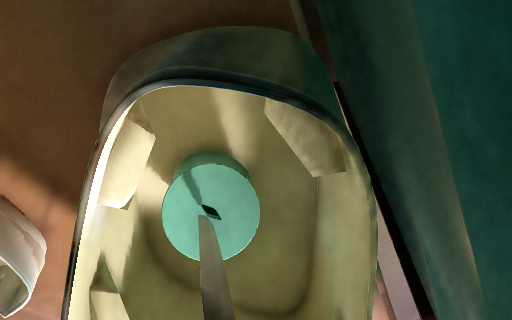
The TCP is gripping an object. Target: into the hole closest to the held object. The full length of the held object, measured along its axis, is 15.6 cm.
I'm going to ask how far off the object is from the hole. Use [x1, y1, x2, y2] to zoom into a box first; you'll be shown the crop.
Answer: [150, 170, 250, 270]
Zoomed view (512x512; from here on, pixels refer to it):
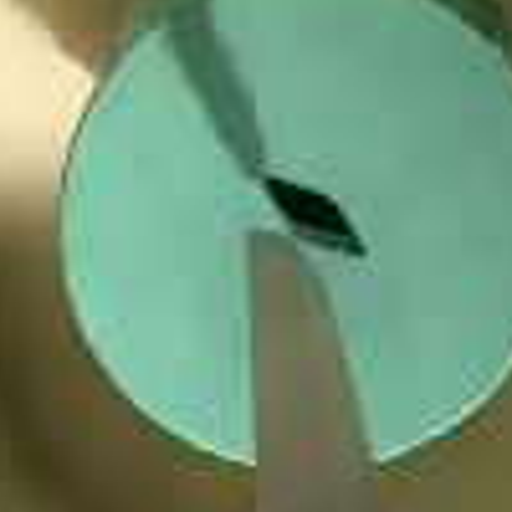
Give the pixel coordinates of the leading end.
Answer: (283, 245)
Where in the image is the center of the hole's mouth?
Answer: (314, 218)
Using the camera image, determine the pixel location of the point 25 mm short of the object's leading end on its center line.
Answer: (293, 322)
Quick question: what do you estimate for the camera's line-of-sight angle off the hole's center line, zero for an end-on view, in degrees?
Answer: 6°
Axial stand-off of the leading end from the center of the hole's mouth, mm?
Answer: Hard to tell when looking along the axis: about 0 to 13 mm. A side view would settle it.
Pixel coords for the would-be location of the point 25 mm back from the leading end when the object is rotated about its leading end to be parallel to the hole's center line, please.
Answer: (296, 277)
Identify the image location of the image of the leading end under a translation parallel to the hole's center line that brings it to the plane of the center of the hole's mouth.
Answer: (281, 241)
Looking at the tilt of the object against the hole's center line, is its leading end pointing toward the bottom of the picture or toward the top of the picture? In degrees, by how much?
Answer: Up, 8°
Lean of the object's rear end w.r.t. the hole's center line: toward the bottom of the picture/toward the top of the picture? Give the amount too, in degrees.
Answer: Down, 8°
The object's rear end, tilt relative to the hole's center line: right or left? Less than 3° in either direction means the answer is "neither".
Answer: neither
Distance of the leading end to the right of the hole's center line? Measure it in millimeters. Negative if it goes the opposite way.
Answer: -3
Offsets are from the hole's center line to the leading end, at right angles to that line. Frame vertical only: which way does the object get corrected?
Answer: Toward the top
